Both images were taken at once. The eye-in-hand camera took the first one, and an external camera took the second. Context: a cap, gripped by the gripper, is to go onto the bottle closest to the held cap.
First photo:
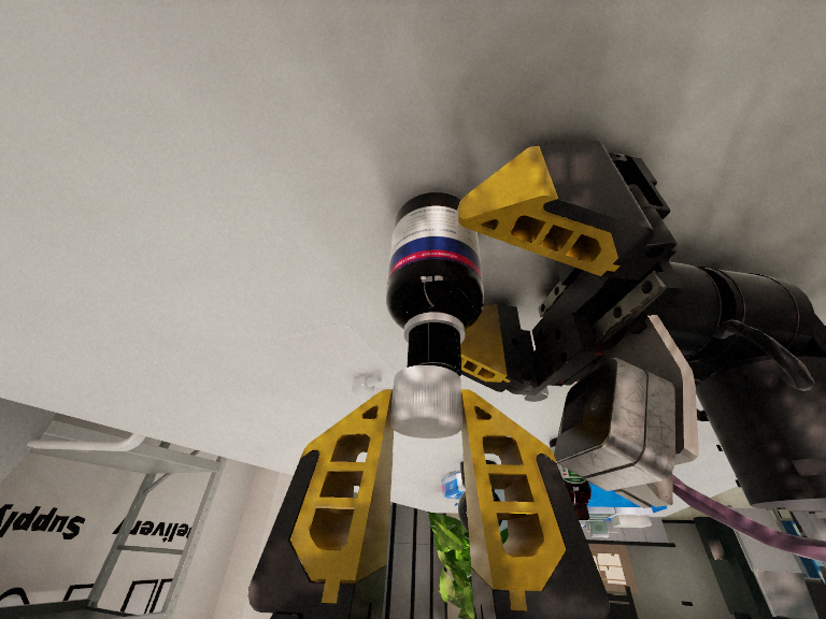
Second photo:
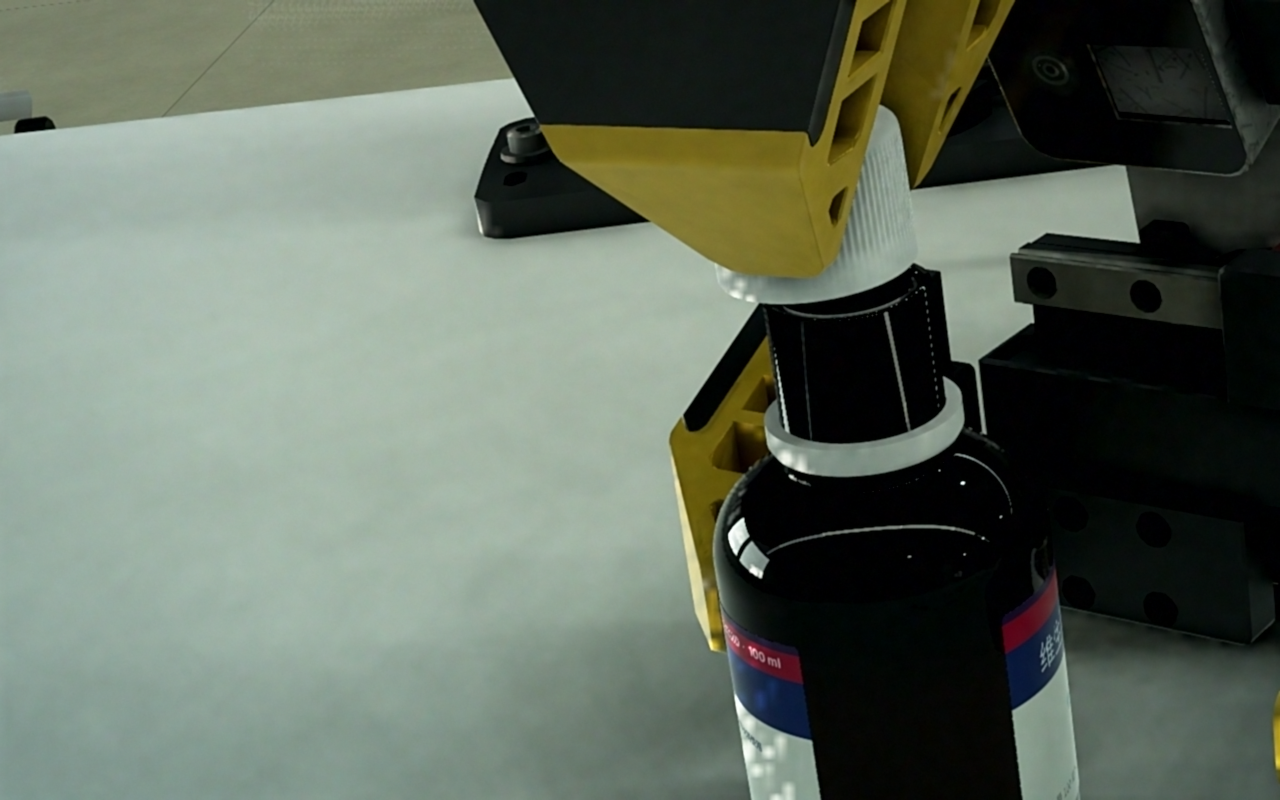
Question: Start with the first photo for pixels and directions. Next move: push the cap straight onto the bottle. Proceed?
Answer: Not yet. Shift the cap 2.8 mm right and 2.4 mm farther from the camera. Then push it straight on.
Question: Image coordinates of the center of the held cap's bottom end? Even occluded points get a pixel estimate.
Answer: (427, 380)
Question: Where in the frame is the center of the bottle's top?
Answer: (434, 373)
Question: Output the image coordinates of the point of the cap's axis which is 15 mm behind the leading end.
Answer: (426, 417)
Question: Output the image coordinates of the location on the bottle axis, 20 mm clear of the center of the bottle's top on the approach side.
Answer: (433, 420)
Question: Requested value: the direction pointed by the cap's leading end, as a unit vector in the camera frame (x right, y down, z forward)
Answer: [0.04, -0.80, 0.60]
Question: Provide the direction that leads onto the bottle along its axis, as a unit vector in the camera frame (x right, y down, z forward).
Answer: [0.04, -0.81, 0.58]
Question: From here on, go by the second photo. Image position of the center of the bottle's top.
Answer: (846, 288)
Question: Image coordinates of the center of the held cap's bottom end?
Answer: (817, 265)
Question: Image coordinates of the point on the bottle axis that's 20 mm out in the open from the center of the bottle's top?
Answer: (827, 150)
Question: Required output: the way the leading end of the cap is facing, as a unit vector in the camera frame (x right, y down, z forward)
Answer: [0.17, 0.91, 0.38]
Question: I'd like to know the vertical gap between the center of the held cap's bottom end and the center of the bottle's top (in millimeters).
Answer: 4.5 mm
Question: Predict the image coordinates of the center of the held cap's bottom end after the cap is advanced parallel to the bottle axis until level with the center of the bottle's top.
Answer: (822, 295)
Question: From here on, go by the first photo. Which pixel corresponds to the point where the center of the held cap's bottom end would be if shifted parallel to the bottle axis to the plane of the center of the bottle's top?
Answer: (427, 370)
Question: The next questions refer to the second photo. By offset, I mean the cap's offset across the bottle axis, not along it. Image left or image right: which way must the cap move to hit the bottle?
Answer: Image right
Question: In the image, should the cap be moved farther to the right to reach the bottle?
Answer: Yes
